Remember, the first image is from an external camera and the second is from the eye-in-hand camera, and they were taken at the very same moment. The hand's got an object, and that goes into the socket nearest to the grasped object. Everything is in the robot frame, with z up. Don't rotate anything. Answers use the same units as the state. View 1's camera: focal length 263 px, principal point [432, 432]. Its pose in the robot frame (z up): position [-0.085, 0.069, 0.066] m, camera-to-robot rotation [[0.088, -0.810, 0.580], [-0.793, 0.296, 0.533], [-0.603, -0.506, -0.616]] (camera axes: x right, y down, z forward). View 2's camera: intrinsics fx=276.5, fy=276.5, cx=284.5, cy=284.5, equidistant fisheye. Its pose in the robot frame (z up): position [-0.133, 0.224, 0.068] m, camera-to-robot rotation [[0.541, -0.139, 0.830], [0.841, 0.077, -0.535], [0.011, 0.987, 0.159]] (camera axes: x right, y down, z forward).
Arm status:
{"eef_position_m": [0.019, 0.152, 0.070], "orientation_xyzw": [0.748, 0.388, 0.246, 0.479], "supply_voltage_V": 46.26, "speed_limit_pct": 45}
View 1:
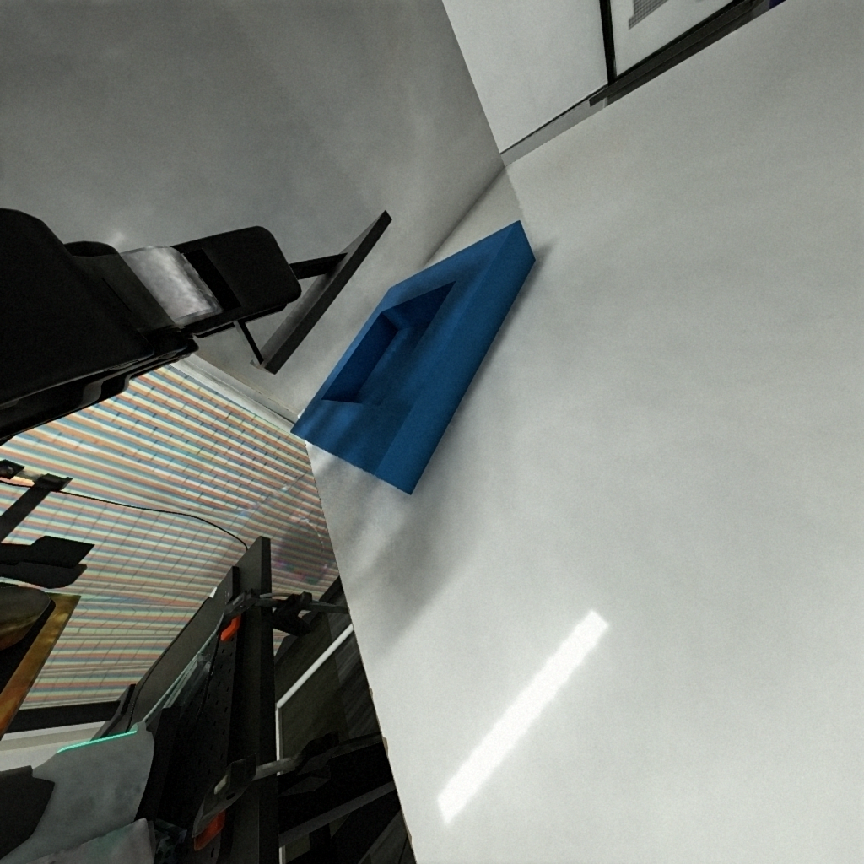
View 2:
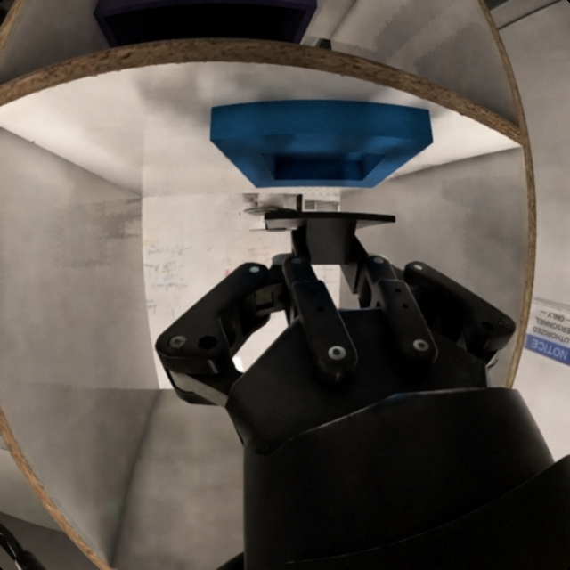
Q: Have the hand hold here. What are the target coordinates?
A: [0.019, 0.152, 0.070]
